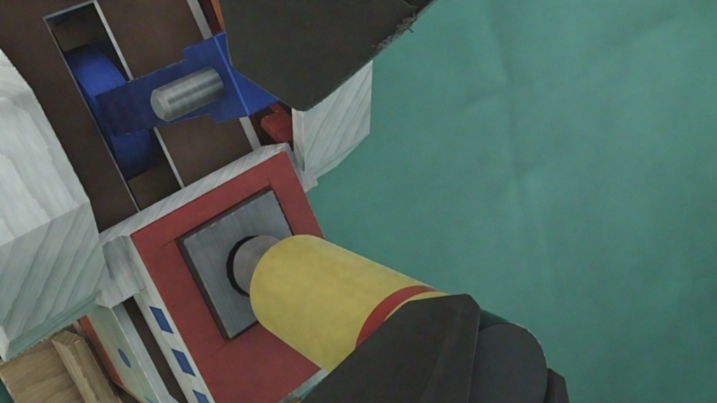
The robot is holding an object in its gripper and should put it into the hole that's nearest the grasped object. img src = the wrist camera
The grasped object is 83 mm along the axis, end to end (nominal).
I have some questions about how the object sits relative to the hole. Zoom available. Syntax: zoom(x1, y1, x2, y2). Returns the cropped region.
zoom(200, 130, 450, 380)
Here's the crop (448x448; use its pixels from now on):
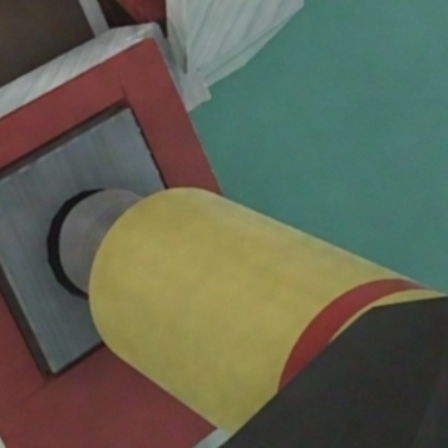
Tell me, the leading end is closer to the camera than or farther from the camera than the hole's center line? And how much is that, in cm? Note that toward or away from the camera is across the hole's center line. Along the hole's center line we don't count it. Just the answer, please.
Closer, 0.16 cm
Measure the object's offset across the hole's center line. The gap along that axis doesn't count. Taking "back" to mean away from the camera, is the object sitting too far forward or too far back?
too far forward
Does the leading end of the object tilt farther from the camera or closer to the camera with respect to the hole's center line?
Farther
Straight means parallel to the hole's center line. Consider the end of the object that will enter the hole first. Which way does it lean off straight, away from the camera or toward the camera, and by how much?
Away from the camera, 3°
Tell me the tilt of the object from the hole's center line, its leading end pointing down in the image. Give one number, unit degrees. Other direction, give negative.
-11
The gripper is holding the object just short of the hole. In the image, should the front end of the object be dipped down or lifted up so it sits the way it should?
down
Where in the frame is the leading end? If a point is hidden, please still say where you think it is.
(100, 237)
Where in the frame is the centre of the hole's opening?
(96, 244)
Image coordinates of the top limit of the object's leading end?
(110, 189)
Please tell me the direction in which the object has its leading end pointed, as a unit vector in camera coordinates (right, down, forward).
[-0.52, -0.17, 0.84]
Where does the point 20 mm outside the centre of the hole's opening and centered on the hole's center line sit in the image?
(176, 253)
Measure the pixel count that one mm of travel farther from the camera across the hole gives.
6.7
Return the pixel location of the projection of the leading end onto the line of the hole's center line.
(110, 246)
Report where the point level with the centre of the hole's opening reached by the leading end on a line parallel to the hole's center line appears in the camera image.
(87, 235)
